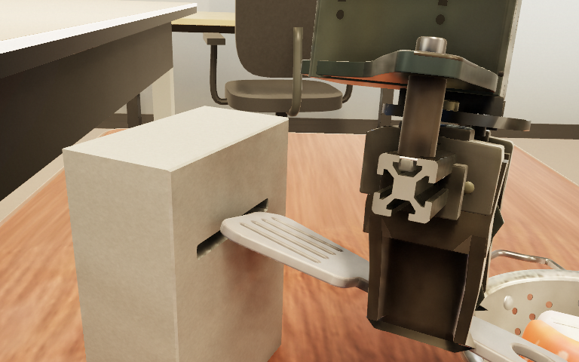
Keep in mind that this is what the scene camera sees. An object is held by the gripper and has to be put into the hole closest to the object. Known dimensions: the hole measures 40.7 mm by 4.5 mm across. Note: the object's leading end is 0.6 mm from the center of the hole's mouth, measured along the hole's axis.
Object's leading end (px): (241,217)
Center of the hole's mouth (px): (236,225)
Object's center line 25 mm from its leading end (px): (313,253)
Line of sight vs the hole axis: 62°
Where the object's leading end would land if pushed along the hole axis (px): (239,217)
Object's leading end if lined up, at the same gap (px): (237,226)
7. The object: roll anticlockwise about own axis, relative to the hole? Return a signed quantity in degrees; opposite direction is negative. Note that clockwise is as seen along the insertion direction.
-17
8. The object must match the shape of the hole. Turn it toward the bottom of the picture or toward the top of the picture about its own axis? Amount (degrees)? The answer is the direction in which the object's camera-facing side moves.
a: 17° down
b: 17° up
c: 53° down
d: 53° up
a
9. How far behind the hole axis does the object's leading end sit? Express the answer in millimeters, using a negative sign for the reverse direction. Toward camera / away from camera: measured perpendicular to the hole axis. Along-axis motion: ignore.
0.7
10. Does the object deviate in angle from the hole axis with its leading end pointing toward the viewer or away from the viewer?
Toward
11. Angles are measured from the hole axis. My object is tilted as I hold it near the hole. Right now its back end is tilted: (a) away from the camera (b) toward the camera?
a
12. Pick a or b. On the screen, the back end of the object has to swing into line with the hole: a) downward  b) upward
b
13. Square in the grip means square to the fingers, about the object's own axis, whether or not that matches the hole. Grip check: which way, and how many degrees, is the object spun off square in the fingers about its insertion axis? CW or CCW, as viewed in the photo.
CW 5°
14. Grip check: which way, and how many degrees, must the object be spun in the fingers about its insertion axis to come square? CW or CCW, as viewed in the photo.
CCW 5°
